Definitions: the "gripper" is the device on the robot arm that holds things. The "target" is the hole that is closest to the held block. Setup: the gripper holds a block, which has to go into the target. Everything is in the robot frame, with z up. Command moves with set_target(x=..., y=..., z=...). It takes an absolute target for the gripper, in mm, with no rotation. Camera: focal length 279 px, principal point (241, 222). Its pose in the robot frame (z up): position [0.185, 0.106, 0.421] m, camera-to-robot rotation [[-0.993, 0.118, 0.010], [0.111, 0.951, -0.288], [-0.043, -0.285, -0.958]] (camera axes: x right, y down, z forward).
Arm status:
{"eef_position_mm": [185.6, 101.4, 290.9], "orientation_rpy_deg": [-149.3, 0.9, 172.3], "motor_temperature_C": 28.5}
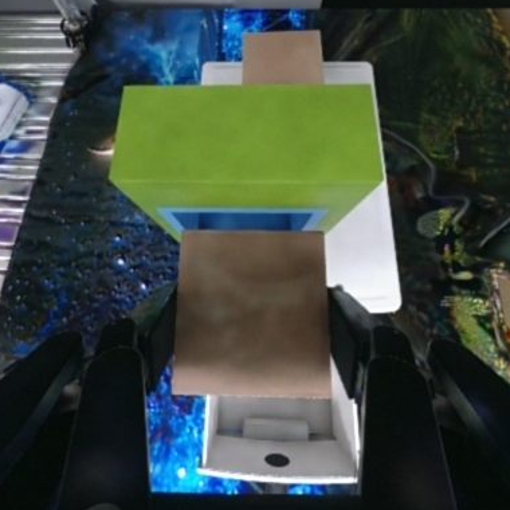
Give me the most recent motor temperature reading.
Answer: 28.5 C
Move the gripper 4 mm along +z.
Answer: set_target(x=185.6, y=101.4, z=294.9)
